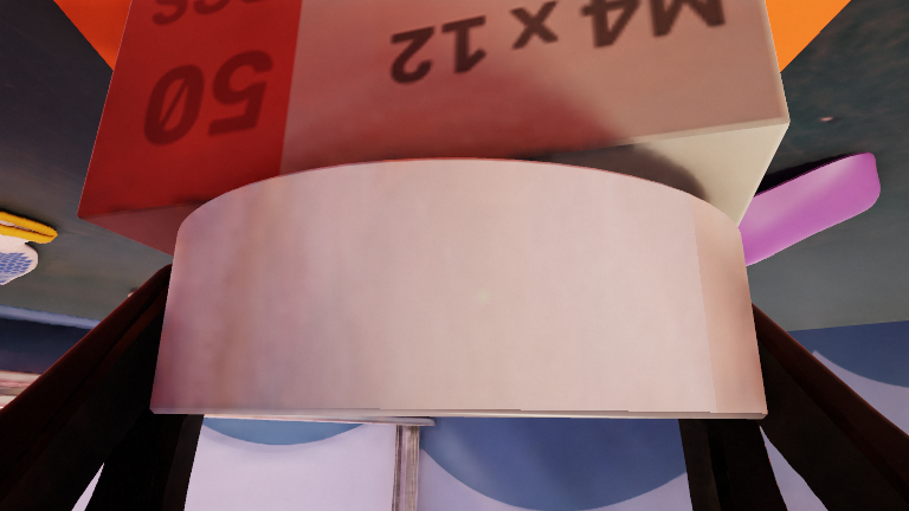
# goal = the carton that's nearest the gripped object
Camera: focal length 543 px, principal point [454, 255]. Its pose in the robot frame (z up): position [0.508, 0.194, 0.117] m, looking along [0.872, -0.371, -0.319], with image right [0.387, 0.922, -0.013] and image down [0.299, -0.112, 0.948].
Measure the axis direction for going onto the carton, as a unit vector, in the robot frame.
[0.00, 0.00, -1.00]
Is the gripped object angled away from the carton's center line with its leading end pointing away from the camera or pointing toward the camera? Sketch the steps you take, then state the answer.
If it were straight, the gripped object would be seen about 73° from end-on
It's seen about 75° from end-on
Its back end leans 75 - 73 = 2° away from the camera, so its leading end points toward the camera
Answer: Toward
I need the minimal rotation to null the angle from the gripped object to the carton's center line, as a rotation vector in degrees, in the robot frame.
[-1, -2, 0]
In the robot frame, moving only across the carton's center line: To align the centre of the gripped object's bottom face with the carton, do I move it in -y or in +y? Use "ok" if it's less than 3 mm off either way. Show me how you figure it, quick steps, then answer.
Move right ≈ -5.7 mm, along [0.41, 0.91, 0.00]
Move away from the camera ≈ 2.4 mm, along [0.91, -0.41, 0.00]
y: -5.7 × 0.91 + 2.4 × -0.41 = -6.2 mm
Answer: -y
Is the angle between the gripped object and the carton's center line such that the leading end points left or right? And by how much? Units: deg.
0 degrees
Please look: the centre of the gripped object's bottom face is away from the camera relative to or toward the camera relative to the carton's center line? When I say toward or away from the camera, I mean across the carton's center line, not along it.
Toward
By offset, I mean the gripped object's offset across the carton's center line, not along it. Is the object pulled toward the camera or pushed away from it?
pulled
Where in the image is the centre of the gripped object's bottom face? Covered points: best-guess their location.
[458, 270]
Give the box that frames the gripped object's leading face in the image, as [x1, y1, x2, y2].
[178, 155, 739, 315]
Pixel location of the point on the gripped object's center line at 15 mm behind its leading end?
[457, 358]
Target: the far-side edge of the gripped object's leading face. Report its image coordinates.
[452, 315]
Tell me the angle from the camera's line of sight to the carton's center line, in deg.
70 degrees
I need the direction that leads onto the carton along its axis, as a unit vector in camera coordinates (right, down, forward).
[0.01, -0.95, 0.32]
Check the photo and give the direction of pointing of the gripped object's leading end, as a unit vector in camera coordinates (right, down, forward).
[0.01, -0.96, 0.28]
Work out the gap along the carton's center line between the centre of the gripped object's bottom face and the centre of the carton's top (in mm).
5.8 mm
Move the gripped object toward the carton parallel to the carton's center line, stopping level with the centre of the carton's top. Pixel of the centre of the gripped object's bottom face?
[458, 239]
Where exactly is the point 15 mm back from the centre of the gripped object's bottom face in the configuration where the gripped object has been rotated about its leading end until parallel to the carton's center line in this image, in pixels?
[457, 358]
